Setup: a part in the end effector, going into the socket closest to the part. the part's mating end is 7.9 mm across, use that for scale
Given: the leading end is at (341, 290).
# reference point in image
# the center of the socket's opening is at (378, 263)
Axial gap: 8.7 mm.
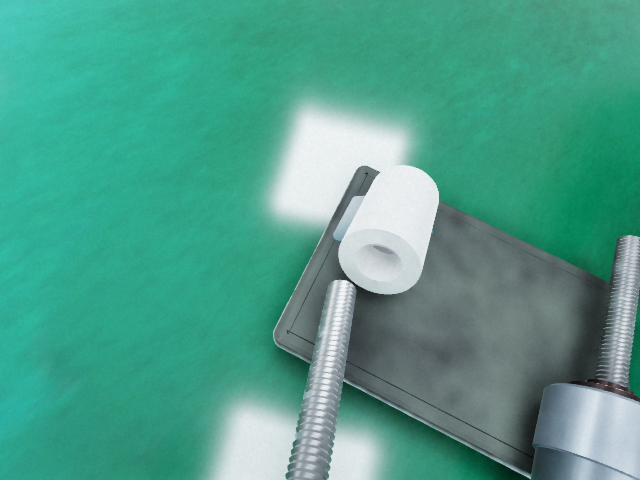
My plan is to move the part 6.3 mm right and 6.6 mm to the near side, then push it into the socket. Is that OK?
No. Tilt the part's back end 10.3° left, pivoting on its leading end. Then make that move, and guide it straight in.
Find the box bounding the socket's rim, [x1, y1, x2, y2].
[354, 243, 402, 281]
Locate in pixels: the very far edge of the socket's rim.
(371, 279)
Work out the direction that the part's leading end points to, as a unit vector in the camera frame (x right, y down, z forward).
[0.18, -0.63, 0.75]
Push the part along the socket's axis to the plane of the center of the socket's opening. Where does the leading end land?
(351, 270)
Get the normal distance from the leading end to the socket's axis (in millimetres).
9.1
